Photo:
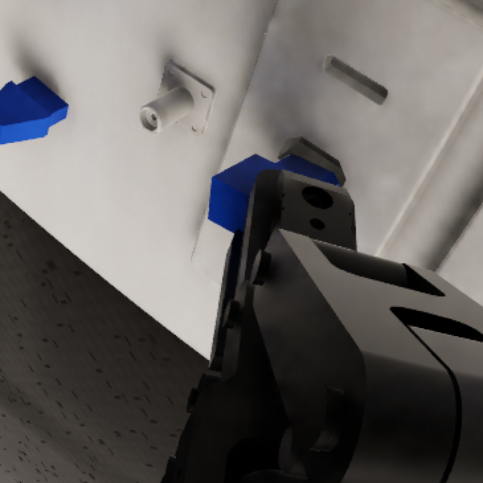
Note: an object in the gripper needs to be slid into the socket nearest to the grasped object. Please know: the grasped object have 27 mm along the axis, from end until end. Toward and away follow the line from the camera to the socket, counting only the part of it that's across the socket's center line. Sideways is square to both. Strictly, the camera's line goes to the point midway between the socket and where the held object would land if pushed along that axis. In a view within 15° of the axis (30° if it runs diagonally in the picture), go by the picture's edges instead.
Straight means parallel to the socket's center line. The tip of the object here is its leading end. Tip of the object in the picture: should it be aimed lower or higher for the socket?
higher
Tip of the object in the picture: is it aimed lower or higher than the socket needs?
lower
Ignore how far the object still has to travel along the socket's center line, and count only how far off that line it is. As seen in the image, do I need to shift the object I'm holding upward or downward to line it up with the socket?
upward
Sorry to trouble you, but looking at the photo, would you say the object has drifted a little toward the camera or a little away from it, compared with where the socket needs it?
away
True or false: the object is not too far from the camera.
False
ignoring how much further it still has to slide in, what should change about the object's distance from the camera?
make it closer
